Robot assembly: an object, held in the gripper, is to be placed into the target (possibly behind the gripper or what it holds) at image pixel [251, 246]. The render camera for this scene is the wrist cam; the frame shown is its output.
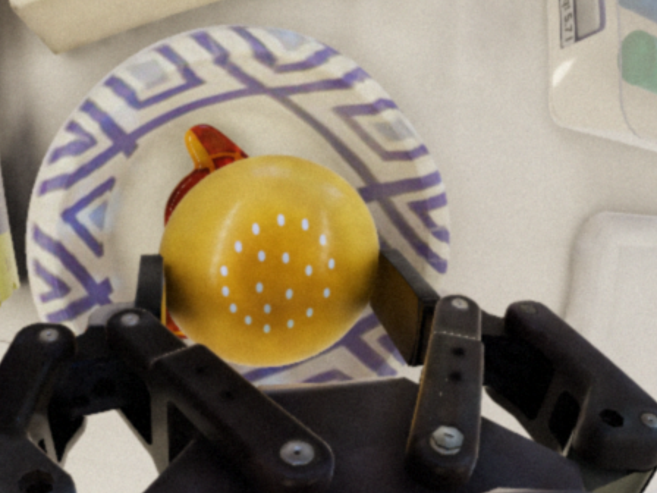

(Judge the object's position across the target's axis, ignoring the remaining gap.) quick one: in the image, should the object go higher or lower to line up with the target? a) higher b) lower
a

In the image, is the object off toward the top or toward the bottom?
Bottom

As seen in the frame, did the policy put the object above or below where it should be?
Below

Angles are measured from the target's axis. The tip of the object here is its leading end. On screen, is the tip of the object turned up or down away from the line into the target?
up

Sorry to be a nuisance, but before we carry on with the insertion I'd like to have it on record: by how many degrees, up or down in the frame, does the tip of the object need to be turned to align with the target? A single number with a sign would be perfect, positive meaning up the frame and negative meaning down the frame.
-13°

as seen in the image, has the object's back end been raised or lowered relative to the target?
it's been lowered.

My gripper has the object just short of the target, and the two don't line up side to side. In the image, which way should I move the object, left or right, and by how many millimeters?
Left, 4.9 mm

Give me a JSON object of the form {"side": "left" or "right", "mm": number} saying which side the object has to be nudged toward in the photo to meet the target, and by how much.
{"side": "left", "mm": 4.9}

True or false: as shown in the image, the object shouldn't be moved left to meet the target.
False
